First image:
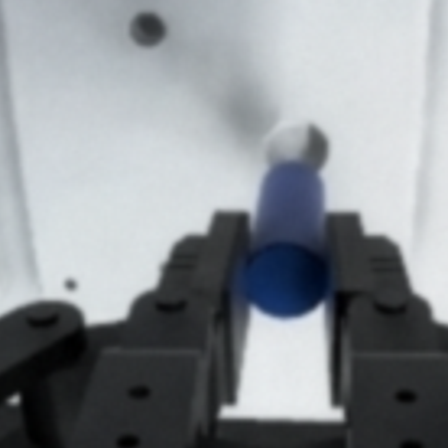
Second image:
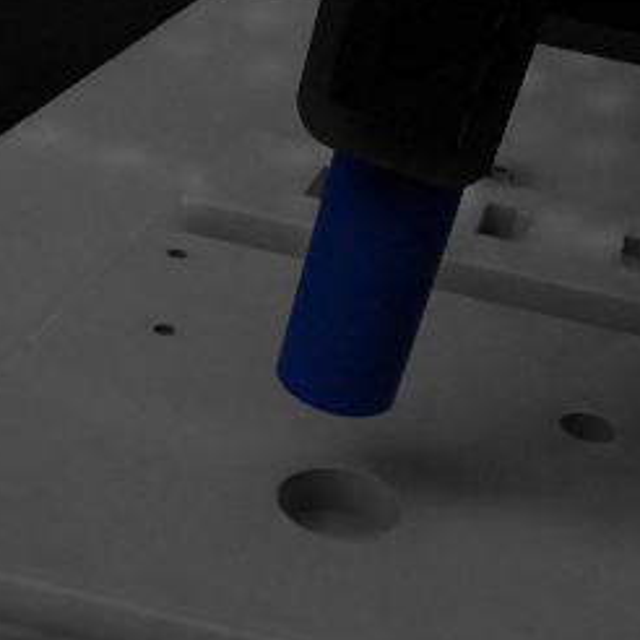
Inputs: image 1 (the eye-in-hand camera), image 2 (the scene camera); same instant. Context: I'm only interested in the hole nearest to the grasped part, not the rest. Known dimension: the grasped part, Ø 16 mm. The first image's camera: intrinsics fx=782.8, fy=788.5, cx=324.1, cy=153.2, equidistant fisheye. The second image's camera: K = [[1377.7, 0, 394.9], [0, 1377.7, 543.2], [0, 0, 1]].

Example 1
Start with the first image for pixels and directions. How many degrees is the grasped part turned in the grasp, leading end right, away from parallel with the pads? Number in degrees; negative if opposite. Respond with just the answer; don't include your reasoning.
1
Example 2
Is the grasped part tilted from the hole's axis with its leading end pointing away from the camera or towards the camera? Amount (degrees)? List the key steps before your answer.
Leading end at [292, 191]
30 mm back along its center line: [288, 241]
If it were straight, that would be at [289, 257]
The difference has a component of 15.0 px towards the camera
At about 4.09 px/mm, that's 15.0 / 4.09 = 3.7 mm
Its rear end leans asin(3.7 / 30) = 7° that way, so its leading end points away from the camera
=> 7° away
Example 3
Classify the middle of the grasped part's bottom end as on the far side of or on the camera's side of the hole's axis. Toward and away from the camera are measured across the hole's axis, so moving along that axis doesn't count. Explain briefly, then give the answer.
The first image: leading end at [292, 191], hole at [295, 150]
The second image: leading end at [334, 385], hole at [340, 501]
Let g be the gap along the axis, d the offset away from the first image's camera, and s the offset to the right in the first image
s ≈ -0.2 mm
In the first image it looks 10.0 mm out along the axis: 0.41 g + 0.91 d = 10.0
In the second image it looks 14.8 mm out along the axis: 0.84 g + 0.09 d - 0.53 s = 14.8
Solving: g = 17.1 mm, d = 3.3 mm
=> Far side
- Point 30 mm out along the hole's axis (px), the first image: [292, 204]
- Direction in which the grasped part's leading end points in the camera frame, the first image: [-0.01, -0.30, 0.95]
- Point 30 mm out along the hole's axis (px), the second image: [373, 301]
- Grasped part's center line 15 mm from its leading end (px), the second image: [365, 283]
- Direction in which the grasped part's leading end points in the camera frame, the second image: [-0.28, 0.78, 0.56]
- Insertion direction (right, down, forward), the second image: [-0.16, 0.81, 0.56]
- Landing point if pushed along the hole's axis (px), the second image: [318, 494]
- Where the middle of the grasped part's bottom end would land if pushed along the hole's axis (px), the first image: [294, 161]
